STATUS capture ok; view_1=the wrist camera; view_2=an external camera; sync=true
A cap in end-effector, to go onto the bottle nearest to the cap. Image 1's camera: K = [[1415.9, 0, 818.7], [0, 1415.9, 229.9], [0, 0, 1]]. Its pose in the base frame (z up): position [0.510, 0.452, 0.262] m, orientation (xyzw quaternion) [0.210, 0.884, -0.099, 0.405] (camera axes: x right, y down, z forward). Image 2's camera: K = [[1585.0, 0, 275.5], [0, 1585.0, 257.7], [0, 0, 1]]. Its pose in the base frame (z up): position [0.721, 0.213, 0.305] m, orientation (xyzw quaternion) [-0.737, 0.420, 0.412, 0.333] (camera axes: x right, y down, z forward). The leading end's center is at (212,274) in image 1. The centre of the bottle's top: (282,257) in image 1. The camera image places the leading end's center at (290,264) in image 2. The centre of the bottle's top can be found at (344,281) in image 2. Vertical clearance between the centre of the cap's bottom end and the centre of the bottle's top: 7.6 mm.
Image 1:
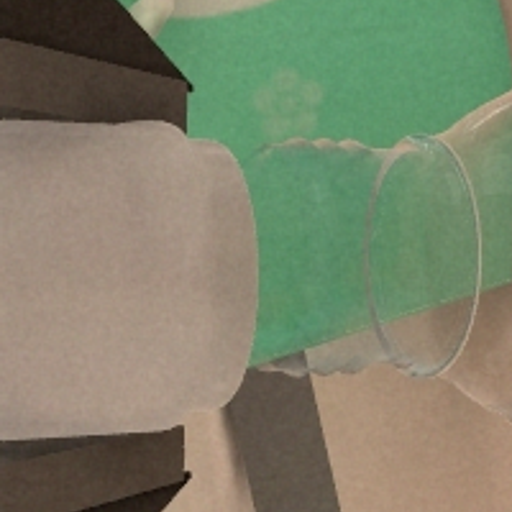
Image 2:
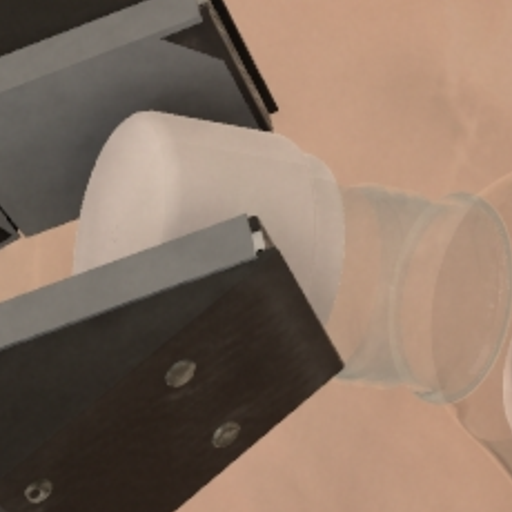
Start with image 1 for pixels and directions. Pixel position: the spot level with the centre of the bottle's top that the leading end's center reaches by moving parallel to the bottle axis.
(283,273)
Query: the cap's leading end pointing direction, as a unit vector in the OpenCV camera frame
[0.76, 0.00, 0.65]
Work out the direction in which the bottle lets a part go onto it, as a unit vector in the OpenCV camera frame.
[0.76, 0.00, 0.65]
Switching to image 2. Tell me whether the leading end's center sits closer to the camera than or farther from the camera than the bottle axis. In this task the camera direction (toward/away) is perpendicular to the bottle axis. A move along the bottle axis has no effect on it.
farther
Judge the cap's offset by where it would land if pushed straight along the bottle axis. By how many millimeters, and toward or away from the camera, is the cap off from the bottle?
2 mm away from the camera.
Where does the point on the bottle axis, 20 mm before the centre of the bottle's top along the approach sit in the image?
(207,259)
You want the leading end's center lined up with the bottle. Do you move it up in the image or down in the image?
down
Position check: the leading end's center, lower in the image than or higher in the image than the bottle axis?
higher
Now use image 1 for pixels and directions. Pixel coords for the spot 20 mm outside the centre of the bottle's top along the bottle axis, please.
(85,258)
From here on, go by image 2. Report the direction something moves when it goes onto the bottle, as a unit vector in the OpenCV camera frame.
[0.89, 0.14, 0.44]
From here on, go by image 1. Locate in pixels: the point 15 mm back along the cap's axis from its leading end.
(58,277)
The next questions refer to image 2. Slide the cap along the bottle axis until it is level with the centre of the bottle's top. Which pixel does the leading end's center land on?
(340,272)
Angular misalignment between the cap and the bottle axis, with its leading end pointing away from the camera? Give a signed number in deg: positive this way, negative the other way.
0
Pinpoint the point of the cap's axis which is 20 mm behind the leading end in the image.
(148,240)
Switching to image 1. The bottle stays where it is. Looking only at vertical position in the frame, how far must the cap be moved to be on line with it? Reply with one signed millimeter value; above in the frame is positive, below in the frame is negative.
+2 mm
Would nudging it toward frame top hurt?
No
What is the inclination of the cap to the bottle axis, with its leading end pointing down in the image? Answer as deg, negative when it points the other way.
0
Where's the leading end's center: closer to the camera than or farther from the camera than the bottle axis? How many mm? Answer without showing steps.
0 mm
